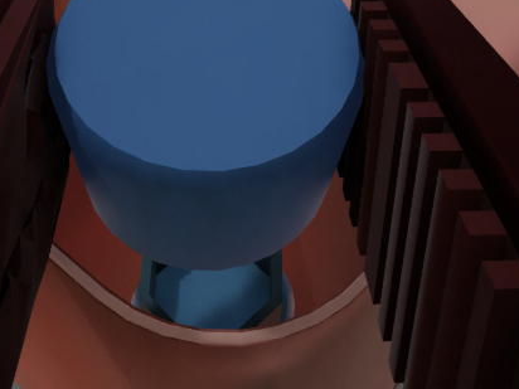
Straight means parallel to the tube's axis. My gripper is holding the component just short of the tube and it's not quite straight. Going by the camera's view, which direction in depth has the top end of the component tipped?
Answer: Toward the camera
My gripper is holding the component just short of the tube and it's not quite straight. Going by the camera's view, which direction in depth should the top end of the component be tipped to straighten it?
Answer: Away from the camera
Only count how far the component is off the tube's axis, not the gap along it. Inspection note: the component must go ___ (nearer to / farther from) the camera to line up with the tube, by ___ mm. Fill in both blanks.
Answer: Farther from, 2 mm
